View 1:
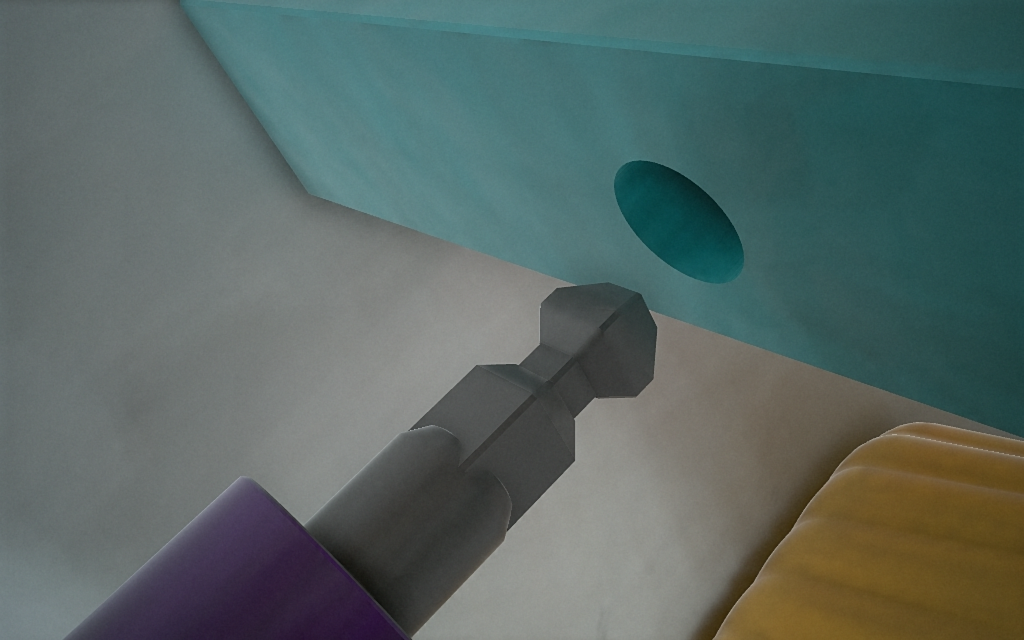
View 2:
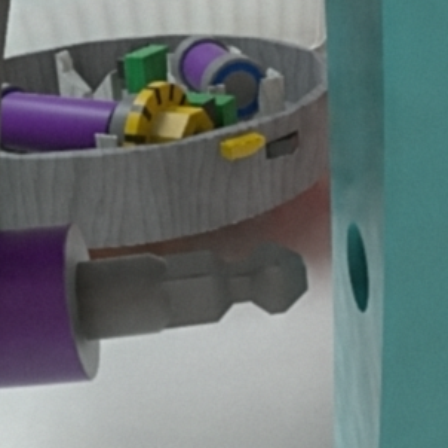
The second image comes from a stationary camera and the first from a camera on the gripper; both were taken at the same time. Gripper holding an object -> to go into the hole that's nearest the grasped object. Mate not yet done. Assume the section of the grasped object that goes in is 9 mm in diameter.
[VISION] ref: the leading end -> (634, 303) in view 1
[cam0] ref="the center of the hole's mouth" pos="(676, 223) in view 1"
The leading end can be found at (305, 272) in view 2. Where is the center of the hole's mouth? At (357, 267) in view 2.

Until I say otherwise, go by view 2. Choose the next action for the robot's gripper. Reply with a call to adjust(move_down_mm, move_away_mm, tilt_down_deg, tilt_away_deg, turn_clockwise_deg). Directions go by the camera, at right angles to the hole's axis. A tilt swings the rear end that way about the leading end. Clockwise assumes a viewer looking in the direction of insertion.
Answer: adjust(0.1, 1.5, -2, -2, 0)
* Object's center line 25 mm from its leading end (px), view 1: (352, 586)
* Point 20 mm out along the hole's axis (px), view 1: (477, 437)
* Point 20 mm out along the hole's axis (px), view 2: (183, 286)
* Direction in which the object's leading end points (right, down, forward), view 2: [0.99, -0.13, 0.08]
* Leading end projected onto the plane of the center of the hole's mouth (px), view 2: (360, 265)
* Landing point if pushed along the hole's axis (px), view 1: (692, 240)
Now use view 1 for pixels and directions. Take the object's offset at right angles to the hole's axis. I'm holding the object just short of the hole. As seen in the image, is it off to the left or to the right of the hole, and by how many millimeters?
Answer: To the right, 2 mm
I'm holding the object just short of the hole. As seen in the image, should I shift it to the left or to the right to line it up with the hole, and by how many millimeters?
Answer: To the left, 2 mm
